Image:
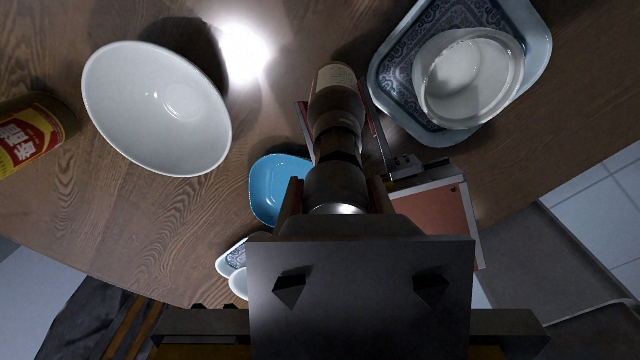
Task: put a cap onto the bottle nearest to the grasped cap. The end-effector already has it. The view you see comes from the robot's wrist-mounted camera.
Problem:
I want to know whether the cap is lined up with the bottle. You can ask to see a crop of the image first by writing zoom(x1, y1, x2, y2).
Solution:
zoom(250, 120, 370, 240)
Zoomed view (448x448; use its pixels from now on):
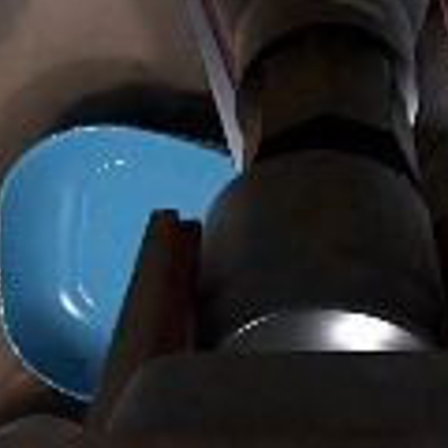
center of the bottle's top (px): (330, 190)
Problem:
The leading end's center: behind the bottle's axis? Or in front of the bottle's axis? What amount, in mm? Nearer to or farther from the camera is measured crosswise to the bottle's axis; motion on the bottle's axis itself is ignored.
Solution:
behind, 1.9 mm
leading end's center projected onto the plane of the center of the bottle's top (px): (314, 202)
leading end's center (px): (315, 244)
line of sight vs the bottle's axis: 34°
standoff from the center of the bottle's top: 10.0 mm
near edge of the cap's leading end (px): (311, 150)
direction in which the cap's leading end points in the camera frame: [0.01, -0.63, 0.78]
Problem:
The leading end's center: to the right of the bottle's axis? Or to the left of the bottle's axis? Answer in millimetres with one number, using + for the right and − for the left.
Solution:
-2.2
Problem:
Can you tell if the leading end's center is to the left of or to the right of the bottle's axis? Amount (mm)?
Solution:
left, 2.2 mm
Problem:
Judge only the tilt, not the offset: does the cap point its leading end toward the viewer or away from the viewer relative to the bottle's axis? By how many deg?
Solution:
toward, 3°
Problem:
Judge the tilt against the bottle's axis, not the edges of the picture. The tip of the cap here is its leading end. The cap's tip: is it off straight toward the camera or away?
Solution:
Toward, by 3°.
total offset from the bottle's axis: 2.9 mm
